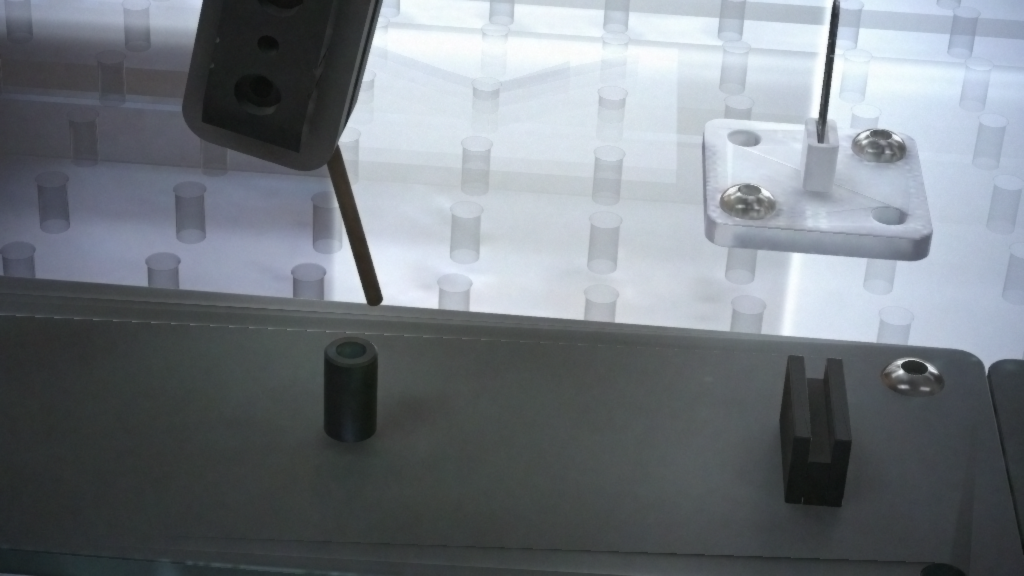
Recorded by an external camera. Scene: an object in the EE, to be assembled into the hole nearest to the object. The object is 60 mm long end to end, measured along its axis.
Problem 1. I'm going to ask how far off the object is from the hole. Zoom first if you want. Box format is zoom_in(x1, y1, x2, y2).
zoom_in(220, 110, 500, 390)
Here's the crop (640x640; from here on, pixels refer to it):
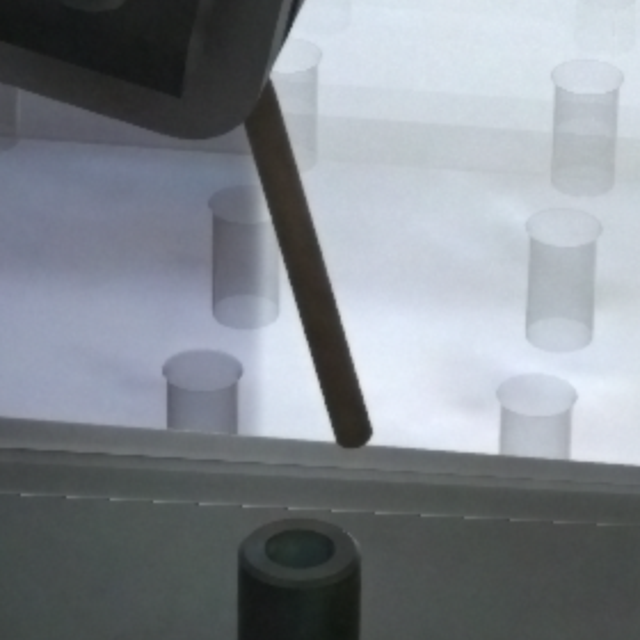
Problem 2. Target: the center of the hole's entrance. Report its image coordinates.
[299, 548]
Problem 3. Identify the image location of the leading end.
[355, 439]
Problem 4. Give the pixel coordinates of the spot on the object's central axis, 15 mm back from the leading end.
[299, 245]
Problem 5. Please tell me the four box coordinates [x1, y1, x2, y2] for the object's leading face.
[336, 428, 374, 450]
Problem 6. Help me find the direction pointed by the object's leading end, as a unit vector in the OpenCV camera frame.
[0.21, 0.83, 0.53]
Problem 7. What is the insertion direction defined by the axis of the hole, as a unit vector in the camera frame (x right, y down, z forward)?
[-0.05, 0.85, 0.53]
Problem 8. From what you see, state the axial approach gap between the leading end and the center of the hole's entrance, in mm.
4.2 mm
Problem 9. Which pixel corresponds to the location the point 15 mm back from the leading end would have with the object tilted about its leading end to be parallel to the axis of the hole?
[359, 240]
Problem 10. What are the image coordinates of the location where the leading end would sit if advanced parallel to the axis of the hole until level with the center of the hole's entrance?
[354, 493]
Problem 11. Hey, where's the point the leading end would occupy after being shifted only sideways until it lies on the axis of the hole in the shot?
[300, 494]
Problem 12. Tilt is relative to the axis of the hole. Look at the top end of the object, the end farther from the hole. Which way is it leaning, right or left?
Left
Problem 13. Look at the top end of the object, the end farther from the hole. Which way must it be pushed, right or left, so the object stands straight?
Right
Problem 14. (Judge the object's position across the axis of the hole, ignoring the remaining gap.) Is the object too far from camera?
Yes
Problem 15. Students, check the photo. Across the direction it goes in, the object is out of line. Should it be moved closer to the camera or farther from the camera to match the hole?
Closer
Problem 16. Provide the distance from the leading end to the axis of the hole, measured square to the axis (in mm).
7.5 mm
